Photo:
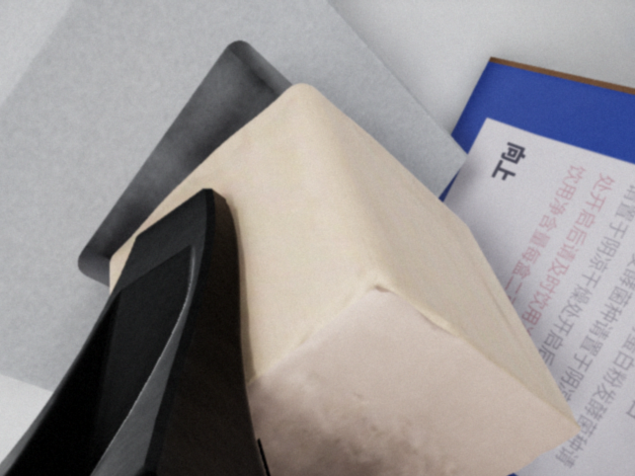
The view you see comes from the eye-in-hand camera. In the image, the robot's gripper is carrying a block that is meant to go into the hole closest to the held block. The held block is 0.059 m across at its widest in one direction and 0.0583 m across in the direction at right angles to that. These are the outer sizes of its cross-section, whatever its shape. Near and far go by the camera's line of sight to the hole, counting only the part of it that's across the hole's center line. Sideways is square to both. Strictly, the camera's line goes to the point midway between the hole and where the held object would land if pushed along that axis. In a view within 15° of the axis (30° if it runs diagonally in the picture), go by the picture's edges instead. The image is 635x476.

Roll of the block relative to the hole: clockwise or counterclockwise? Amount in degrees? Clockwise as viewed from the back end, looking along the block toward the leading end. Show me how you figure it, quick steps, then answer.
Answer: Across its leading end, its midline runs from (203, 315) to (392, 154)
Matched to the hole, that would run from (201, 314) to (394, 156)
So it's rolled about 1° counterclockwise
Final answer: counterclockwise, 1°

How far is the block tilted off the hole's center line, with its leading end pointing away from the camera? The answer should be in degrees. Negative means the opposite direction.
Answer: 8

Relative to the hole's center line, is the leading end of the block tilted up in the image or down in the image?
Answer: up

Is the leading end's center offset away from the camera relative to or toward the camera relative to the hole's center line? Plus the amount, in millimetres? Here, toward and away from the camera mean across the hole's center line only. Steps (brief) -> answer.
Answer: Leading end at (292, 240), hole at (246, 216)
Gap along the axis ≈ 13.8 mm
Pushed straight in, it lands at (260, 215)
Its miss has a component of 11.3 px away from the camera
Scale that way ≈ 3.32 px/mm
Offset = 11.3 / 3.32 = 3.4 mm
Final answer: away, 3.4 mm

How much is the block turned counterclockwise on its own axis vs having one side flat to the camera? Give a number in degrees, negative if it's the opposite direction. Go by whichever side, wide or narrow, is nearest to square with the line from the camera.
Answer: 30

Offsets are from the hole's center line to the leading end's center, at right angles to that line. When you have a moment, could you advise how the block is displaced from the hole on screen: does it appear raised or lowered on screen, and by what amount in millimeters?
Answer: Raised, 2.1 mm

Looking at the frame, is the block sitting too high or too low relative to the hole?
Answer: Too high
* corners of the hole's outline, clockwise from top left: (236, 32), (388, 174), (253, 358), (69, 268)
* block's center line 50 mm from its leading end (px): (344, 417)
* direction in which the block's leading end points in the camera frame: [-0.19, -0.67, 0.72]
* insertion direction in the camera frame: [-0.55, -0.45, 0.70]
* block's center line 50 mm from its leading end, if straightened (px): (445, 357)
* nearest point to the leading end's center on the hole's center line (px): (277, 240)
